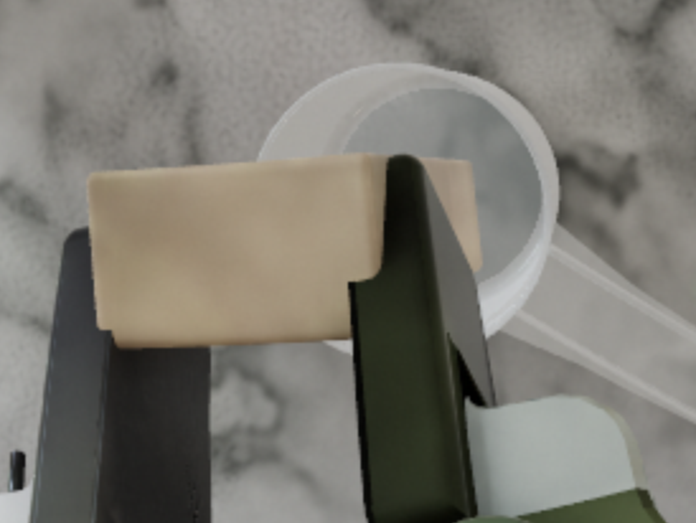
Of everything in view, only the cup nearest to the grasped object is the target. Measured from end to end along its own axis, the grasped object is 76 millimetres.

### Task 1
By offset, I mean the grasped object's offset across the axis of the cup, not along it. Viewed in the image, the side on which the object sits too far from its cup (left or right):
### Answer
Right
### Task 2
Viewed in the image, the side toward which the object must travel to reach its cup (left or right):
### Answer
Left
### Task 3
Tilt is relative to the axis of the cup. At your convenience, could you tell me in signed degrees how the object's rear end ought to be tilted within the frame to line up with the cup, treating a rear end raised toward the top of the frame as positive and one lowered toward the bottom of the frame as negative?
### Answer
-3.8°
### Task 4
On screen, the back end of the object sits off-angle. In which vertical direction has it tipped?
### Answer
Up
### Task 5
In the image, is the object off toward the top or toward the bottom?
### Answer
Top
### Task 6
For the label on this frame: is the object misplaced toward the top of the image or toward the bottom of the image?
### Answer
Top
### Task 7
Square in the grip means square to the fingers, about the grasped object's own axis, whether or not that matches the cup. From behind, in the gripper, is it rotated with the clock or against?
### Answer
with
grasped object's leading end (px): (388, 223)
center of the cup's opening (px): (397, 214)
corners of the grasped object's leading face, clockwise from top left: (296, 176), (472, 159), (483, 269), (306, 283)
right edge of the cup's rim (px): (545, 215)
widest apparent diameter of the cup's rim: 292 px
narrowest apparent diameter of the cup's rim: 283 px
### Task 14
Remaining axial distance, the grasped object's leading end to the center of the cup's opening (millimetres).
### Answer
Can't tell exactly from nearly end-on: probably 9 to 30 mm. A look from the side would help.
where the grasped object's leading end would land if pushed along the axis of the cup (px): (408, 210)
